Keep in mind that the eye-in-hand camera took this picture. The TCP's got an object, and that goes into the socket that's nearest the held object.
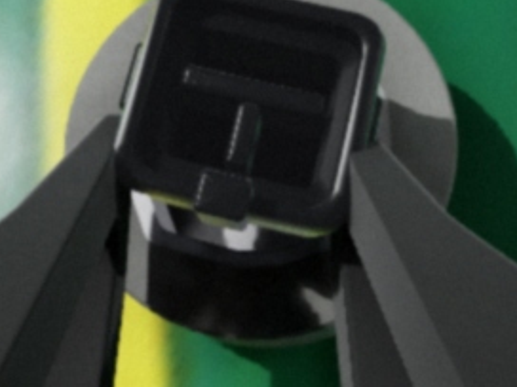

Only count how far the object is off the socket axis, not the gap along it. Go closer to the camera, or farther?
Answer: Farther.
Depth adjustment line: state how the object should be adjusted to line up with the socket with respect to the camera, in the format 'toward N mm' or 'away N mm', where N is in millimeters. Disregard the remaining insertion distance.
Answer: away 0.6 mm
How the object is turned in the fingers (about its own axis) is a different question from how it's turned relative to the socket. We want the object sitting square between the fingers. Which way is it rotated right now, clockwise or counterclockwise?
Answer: Right now it's rotated clockwise, by 13.3°.
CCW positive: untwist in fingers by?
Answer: +13.3°
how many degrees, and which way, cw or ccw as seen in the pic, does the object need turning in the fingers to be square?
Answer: 13.3° ccw
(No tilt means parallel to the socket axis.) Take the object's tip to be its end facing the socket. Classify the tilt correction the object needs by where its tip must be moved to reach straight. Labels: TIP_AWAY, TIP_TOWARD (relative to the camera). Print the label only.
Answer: TIP_TOWARD
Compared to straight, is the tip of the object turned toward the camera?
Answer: No
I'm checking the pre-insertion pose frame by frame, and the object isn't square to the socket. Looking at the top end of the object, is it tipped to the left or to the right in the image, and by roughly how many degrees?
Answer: To the right, about 3.3°
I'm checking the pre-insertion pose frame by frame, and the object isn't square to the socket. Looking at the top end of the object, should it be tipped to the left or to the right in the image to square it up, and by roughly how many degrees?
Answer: To the left, about 3.3°
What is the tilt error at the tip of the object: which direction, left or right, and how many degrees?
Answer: Left, 3.3°
